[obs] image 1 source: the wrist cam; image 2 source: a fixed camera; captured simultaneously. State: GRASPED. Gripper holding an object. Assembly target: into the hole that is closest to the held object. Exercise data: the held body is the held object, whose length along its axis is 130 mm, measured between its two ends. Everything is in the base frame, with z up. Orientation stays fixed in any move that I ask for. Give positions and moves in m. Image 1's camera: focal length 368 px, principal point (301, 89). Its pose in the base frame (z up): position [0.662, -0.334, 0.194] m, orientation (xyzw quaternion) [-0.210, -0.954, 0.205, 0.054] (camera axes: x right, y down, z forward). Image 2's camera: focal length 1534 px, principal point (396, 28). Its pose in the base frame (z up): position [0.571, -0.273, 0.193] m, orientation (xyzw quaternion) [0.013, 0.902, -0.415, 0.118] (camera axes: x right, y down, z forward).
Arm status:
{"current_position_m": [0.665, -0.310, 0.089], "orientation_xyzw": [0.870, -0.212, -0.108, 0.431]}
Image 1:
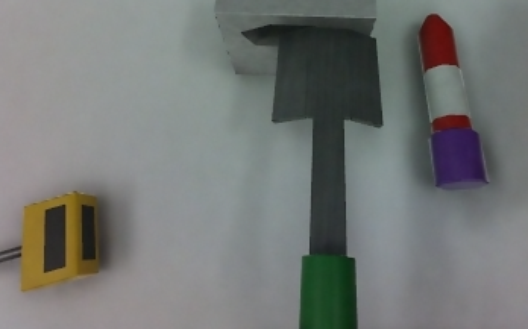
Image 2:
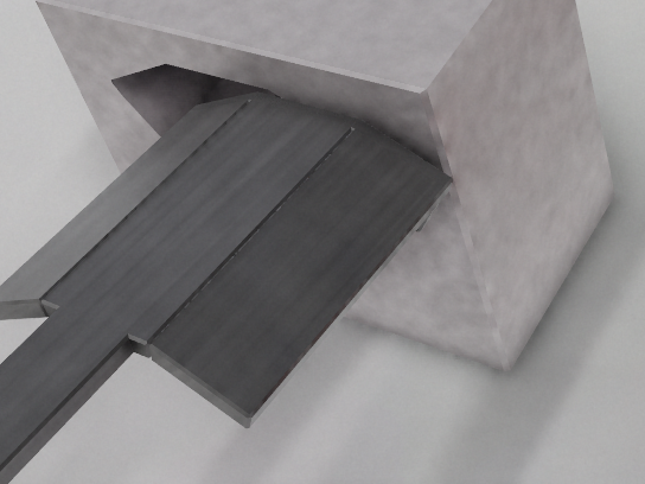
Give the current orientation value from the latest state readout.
[0.870, -0.212, -0.108, 0.431]

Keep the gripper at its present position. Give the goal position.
[0.665, -0.310, 0.089]

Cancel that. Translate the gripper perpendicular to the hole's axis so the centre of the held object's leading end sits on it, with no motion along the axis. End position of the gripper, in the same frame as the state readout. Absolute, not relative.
[0.678, -0.316, 0.088]
